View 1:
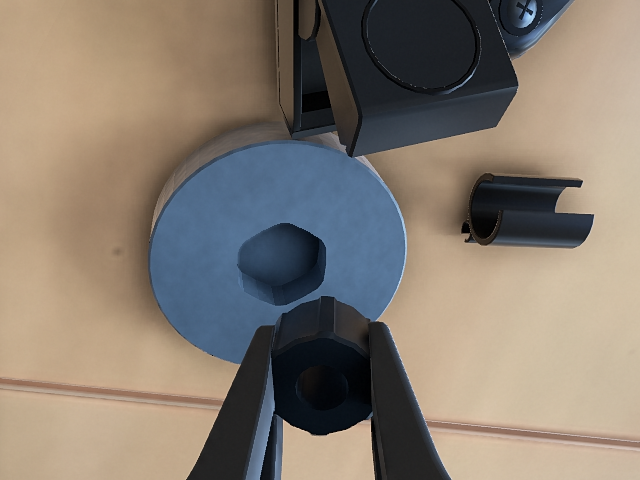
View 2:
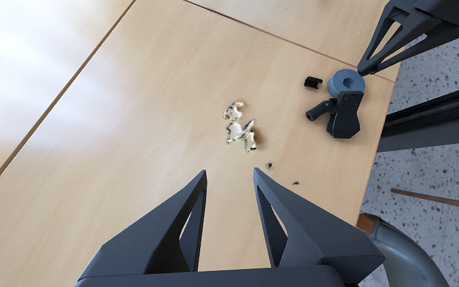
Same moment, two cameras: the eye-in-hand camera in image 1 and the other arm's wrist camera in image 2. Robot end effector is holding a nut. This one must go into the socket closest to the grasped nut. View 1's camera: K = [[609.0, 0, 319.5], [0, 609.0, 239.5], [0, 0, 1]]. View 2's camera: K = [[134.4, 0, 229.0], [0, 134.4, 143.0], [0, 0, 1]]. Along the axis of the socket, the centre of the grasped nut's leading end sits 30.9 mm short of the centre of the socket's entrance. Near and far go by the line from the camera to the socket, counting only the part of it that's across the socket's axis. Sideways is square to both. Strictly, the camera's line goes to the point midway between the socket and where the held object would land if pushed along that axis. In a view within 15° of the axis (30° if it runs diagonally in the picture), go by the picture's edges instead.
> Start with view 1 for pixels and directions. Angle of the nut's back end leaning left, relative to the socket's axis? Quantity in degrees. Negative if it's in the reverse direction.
10
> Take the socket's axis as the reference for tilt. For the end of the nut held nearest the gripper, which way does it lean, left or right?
left
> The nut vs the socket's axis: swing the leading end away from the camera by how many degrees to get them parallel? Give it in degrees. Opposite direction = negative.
-10
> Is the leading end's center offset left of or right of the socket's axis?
Right
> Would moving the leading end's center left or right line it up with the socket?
Left
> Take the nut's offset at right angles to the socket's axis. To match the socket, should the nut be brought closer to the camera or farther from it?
Closer
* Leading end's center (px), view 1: (324, 342)
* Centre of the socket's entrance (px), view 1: (282, 265)
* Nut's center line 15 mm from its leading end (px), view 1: (322, 385)
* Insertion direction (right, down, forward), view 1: [-0.18, -0.46, 0.87]
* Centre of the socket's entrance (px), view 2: (348, 83)
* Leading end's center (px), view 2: (361, 70)
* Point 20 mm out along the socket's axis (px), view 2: (358, 75)
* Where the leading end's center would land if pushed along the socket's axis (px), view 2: (346, 82)
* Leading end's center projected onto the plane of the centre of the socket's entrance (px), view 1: (301, 265)
